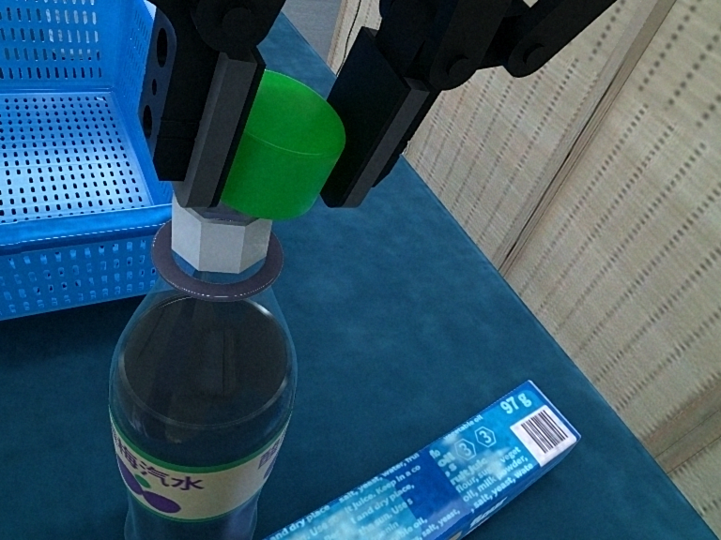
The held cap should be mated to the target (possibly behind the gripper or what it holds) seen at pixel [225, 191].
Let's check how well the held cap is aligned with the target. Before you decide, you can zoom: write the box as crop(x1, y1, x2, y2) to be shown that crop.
crop(90, 10, 370, 290)
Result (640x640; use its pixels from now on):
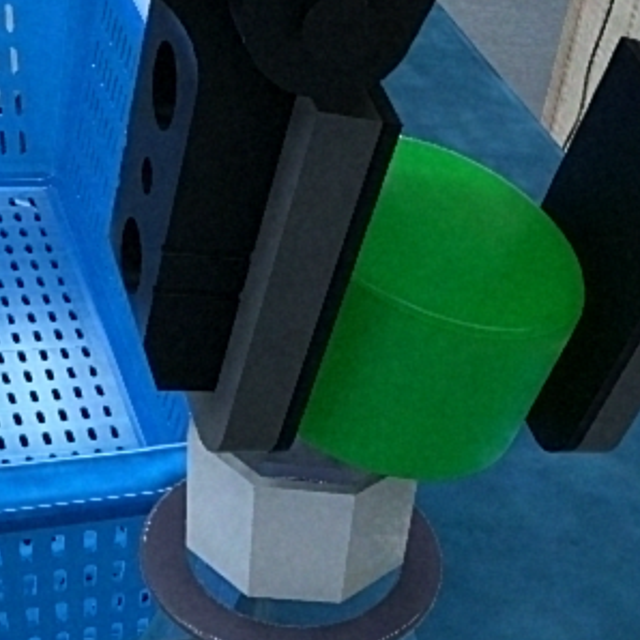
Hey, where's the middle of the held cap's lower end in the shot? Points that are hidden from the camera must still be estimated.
(383, 371)
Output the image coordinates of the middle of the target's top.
(309, 416)
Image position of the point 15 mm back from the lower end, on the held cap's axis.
(431, 259)
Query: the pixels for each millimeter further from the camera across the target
5.9
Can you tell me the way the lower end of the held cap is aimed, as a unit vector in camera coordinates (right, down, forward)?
[-0.44, 0.61, 0.66]
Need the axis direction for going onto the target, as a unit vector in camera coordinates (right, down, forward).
[-0.24, 0.69, 0.69]
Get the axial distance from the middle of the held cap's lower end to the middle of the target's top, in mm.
5.6 mm
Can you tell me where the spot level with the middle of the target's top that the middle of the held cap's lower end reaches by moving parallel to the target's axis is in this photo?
(377, 412)
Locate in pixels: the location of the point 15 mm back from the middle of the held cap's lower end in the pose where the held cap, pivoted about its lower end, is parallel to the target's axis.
(401, 246)
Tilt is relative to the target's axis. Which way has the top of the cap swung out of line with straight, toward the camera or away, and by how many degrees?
Toward the camera, 3.3°
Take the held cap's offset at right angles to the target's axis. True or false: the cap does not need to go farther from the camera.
True
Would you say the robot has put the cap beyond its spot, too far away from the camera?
Yes
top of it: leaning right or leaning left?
right
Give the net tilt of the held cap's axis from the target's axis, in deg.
12.1 degrees
